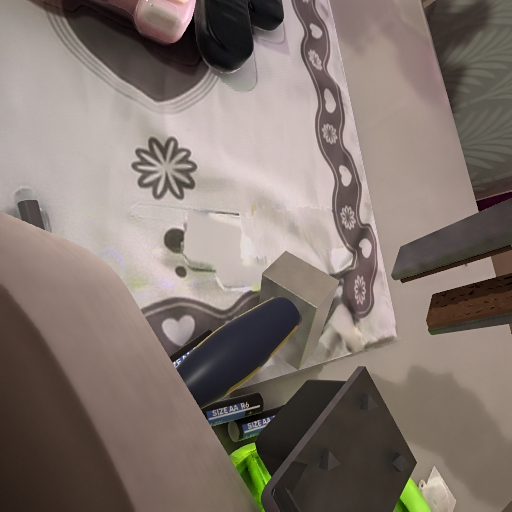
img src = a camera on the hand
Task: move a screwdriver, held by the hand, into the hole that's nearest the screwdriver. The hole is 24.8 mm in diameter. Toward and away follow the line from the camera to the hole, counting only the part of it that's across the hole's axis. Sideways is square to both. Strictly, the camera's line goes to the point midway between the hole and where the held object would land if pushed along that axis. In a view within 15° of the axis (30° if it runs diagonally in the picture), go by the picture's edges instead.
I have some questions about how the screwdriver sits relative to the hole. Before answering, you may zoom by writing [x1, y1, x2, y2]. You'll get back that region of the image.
[120, 180, 380, 440]
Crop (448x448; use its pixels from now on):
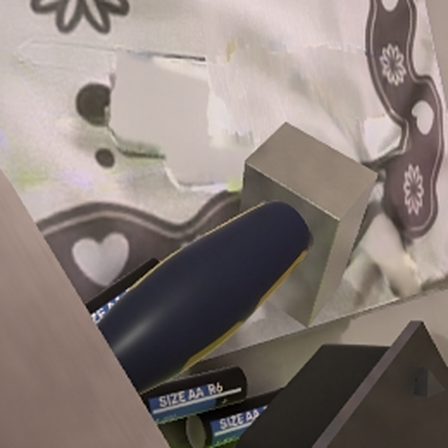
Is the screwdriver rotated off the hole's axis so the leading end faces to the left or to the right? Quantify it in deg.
9 degrees right
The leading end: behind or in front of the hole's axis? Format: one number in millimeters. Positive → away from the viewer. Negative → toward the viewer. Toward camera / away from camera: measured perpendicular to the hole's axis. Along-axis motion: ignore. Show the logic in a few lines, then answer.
Leading end at (290, 224), hole at (284, 226)
Gap along the axis ≈ 9.5 mm
Pushed straight in, it lands at (305, 206)
Its miss has a component of 29.0 px toward the viewer
Scale that way ≈ 1.55 px/mm
Offset = 29.0 / 1.55 = 18.7 mm
=> -18.7
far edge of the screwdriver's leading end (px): (279, 236)
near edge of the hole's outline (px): (297, 212)
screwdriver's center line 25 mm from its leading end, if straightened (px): (246, 274)
